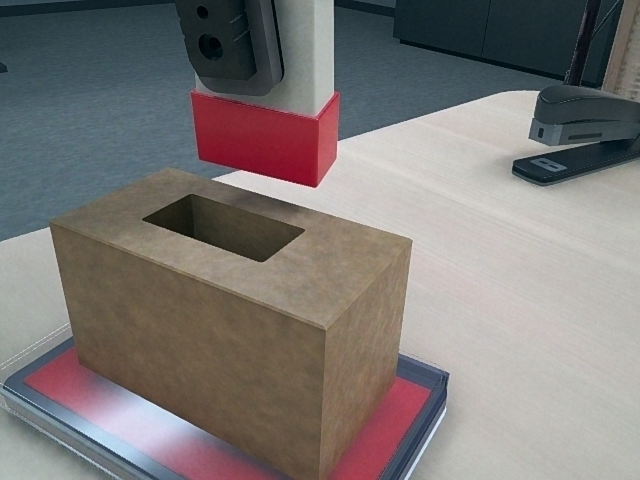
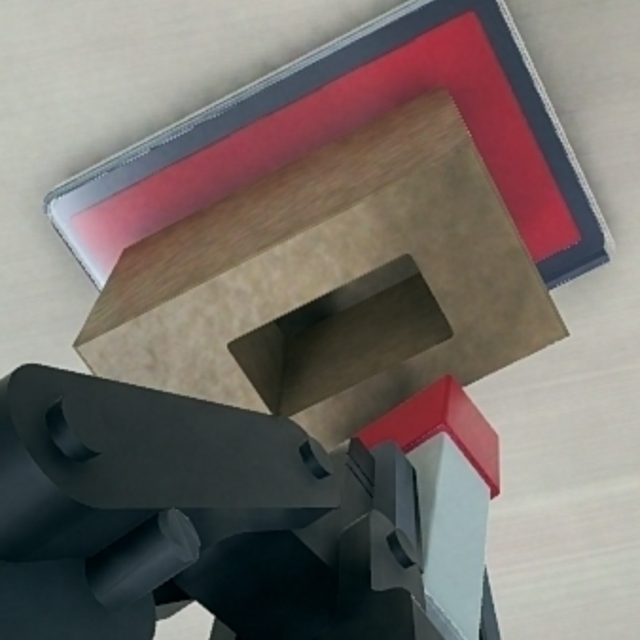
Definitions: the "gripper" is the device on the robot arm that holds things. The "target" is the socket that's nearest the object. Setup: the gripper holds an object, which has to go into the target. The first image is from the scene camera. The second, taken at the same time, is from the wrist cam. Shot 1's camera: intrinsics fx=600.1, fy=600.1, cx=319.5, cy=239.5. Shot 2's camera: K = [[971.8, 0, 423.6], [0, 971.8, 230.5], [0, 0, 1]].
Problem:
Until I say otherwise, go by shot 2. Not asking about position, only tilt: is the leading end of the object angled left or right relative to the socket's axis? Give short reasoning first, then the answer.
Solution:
Leading end at [398, 454]
10 mm back along its center line: [394, 479]
If it were straight, that would be at [402, 484]
The difference has a component of 7.8 px left
At about 5.2 px/mm, that's 7.8 / 5.2 = 1.5 mm
Its rear end leans asin(1.5 / 10) = 9° that way, so its leading end points right
So: right
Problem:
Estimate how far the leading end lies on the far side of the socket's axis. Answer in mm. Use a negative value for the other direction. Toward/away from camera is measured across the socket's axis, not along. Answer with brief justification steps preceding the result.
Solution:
Shot 2: leading end at [398, 454], socket at [341, 339]
Shot 1: leading end at [267, 159], socket at [223, 224]
Let g be the gap along the axis, d the offset away from shot 2's camera, and s the offset to the right in shot 2
s ≈ 10.0 mm
In shot 2 it looks 23.4 mm out along the axis: 0.46 g + 0.89 d - 0.05 s = 23.4
In shot 1 it looks 19.1 mm out along the axis: 0.88 g + 0.2 d + 0.42 s = 19.1
Solving: g = 12.3 mm, d = 20.5 mm
So: 20.5
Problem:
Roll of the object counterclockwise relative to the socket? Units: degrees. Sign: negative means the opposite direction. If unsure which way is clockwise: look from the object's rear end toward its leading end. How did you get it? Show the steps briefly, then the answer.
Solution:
Across its leading end, its midline runs from [373, 422] to [424, 486]
Matched to the socket, that would run from [379, 418] to [418, 489]
So it's rolled about 10° counterclockwise
So: 10
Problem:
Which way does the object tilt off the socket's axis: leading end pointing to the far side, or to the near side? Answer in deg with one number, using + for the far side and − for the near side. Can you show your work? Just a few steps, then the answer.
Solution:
If it were straight, the object would be seen about 34° from end-on
It's seen about 28° from end-on
Its rear end leans 34 - 28 = 6° to the near side, so its leading end points to the far side
So: 6
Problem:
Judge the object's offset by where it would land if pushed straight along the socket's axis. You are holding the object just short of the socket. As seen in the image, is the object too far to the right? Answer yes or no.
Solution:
Yes
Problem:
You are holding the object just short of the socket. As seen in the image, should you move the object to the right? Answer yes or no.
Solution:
No
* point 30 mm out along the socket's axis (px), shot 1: [217, 121]
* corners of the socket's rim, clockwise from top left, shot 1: [140, 219], [191, 193], [307, 229], [262, 263]
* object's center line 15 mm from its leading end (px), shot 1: [266, 114]
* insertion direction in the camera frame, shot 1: [-0.03, 0.87, 0.49]
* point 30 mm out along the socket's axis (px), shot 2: [343, 418]
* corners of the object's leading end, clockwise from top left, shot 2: [299, 470], [449, 371], [501, 438], [350, 533]
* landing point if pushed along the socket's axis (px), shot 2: [395, 422]
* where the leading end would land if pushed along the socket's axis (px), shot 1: [268, 195]
